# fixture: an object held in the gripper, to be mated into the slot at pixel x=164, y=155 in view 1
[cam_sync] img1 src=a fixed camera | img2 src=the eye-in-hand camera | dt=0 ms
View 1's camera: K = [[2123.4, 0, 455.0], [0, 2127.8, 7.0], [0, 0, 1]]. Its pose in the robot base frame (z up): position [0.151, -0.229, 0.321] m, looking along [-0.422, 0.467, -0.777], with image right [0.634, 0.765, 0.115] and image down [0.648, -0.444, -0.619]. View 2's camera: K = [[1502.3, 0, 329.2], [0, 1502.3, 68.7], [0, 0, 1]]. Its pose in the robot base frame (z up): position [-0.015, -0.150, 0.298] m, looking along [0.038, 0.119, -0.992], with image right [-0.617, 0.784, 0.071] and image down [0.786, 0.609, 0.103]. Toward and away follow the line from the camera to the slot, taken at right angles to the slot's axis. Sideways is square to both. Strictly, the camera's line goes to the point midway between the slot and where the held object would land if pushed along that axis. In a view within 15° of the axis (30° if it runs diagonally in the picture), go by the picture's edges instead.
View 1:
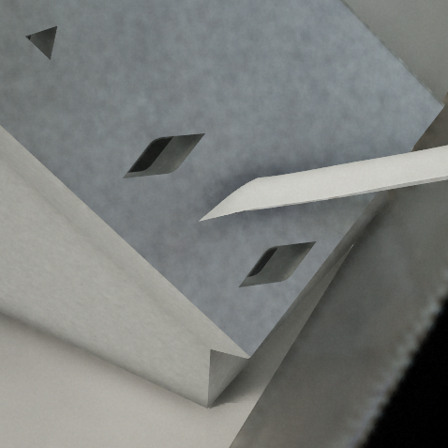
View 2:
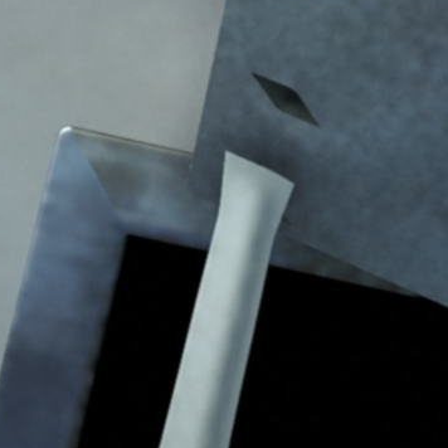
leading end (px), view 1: (228, 197)
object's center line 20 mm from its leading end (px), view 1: (310, 183)
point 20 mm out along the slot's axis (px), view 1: (218, 158)
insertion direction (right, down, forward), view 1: [-0.51, 0.04, 0.86]
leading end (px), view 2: (261, 166)
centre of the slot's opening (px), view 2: (286, 99)
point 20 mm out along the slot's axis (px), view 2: (237, 179)
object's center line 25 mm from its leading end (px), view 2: (232, 289)
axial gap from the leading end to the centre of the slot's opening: 7.0 mm
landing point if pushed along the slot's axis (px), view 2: (277, 140)
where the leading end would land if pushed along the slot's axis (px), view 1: (209, 196)
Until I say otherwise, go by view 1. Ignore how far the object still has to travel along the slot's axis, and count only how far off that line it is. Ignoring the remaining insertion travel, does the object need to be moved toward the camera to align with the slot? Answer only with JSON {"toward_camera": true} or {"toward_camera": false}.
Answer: {"toward_camera": true}
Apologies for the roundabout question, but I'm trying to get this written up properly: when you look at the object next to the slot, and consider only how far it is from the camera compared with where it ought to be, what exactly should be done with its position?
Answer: Move it closer to the camera
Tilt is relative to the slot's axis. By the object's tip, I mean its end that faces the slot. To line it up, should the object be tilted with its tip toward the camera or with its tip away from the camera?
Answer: Tilt it 10.7° with its tip away from the camera.
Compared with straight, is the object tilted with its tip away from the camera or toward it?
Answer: It's tilted with its tip toward the camera.
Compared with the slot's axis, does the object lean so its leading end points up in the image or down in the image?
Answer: down
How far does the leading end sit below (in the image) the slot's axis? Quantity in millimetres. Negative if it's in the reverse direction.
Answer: 5.5
